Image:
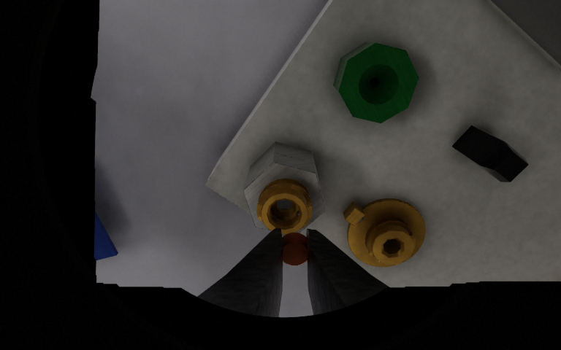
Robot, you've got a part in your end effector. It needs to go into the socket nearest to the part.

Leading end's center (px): (294, 244)
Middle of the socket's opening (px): (284, 214)
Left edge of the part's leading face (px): (278, 244)
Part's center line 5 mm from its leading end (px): (294, 251)
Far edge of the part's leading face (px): (294, 257)
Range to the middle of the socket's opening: 15.0 cm
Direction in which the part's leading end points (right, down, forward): [0.01, -0.35, 0.94]
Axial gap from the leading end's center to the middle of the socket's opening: 1.45 cm
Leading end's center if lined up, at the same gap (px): (284, 232)
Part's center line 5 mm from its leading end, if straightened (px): (294, 251)
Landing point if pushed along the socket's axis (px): (293, 225)
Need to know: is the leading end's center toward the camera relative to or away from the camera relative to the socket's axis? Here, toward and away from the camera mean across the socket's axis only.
Away
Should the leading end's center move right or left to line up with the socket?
Left
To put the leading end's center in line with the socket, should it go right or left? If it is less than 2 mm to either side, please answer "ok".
Left
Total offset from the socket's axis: 0.67 cm
